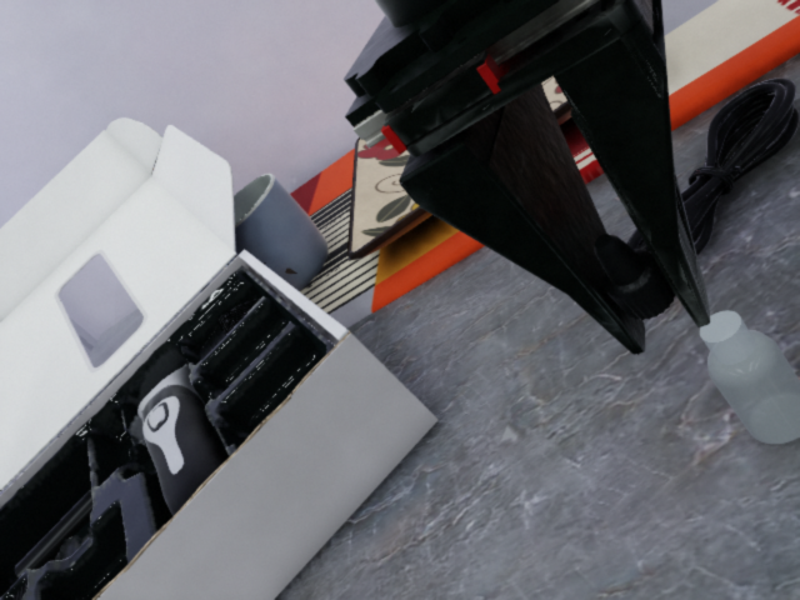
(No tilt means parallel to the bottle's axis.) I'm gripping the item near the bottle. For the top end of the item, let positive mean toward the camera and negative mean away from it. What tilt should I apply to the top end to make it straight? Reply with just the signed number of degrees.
-11
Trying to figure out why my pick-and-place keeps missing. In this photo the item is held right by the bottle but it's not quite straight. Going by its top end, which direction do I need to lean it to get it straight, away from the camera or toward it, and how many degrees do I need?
Away from the camera, 11°
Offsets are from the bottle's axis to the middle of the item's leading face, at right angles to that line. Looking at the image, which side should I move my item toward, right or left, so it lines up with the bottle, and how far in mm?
Right, 10.5 mm
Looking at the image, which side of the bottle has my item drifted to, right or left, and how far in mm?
Left, 10.5 mm
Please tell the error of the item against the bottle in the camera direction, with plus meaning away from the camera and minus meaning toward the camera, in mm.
-2.4 mm
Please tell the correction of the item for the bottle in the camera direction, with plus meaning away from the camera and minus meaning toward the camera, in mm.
+2.4 mm
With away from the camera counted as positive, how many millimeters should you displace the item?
2.4 mm
